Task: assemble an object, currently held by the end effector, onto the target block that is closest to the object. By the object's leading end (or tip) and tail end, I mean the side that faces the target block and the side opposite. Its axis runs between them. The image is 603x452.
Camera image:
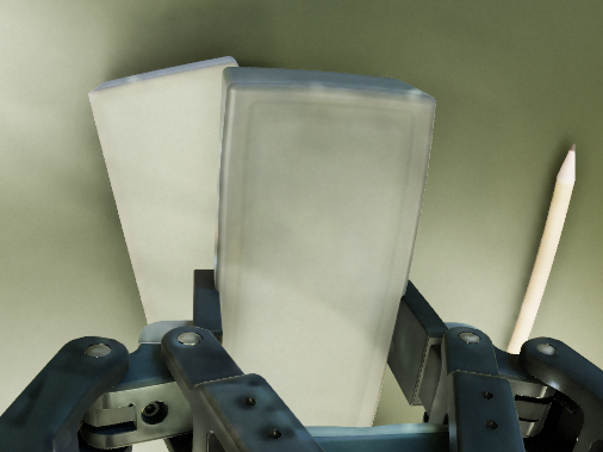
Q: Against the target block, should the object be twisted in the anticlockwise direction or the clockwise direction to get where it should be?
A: anticlockwise

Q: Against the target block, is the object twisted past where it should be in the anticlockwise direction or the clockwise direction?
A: clockwise

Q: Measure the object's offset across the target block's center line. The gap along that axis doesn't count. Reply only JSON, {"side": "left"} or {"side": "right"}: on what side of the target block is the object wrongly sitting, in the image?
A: {"side": "right"}

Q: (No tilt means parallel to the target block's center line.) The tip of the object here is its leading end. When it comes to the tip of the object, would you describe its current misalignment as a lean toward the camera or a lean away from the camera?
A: Toward

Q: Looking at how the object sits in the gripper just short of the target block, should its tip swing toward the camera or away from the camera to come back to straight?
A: Its tip should swing 2° away from the camera.

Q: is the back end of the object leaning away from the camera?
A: yes
